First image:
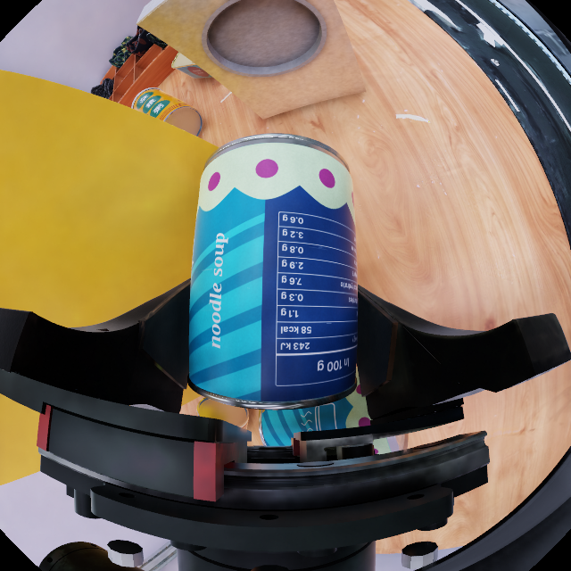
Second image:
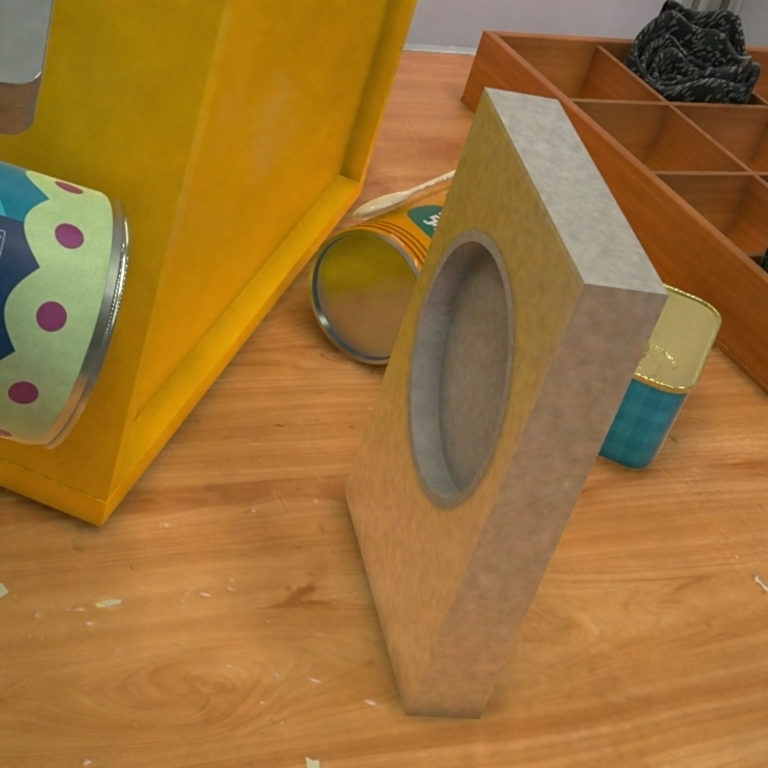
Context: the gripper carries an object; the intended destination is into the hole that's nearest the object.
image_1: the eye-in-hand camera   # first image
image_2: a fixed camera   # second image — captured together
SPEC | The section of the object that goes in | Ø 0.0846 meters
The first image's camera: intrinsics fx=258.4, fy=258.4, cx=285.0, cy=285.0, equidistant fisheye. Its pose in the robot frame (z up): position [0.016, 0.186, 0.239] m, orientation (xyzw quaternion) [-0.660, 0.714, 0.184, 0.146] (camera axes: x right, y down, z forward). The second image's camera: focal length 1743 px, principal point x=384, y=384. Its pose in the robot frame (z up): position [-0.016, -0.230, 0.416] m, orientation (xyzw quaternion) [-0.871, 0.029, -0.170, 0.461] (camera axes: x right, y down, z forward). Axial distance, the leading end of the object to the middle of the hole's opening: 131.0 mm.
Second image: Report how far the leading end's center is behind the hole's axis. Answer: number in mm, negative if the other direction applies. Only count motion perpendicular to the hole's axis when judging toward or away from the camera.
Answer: -0.6
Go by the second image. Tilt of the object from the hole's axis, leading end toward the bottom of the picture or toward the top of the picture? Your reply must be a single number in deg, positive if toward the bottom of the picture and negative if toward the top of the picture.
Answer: +9
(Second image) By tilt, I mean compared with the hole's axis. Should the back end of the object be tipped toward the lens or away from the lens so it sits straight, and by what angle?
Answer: Away from the lens, 4°
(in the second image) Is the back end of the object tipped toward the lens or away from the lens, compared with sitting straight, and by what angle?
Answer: Toward the lens, 4°
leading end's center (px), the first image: x=276, y=178
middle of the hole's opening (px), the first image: x=264, y=39
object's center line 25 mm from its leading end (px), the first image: x=275, y=217
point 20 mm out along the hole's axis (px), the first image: x=265, y=53
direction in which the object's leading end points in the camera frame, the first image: [0.02, -0.99, 0.11]
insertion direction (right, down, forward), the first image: [-0.09, -1.00, -0.03]
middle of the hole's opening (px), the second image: x=456, y=368
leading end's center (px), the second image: x=84, y=323
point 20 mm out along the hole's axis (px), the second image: x=403, y=362
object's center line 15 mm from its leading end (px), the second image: x=39, y=311
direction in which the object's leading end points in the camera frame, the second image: [0.88, 0.26, 0.39]
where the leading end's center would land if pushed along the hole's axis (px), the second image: x=457, y=367
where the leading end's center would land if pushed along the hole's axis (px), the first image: x=264, y=38
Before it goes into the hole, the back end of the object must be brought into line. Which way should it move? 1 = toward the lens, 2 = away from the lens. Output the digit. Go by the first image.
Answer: 2
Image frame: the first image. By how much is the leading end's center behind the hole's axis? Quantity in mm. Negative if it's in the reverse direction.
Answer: -0.7
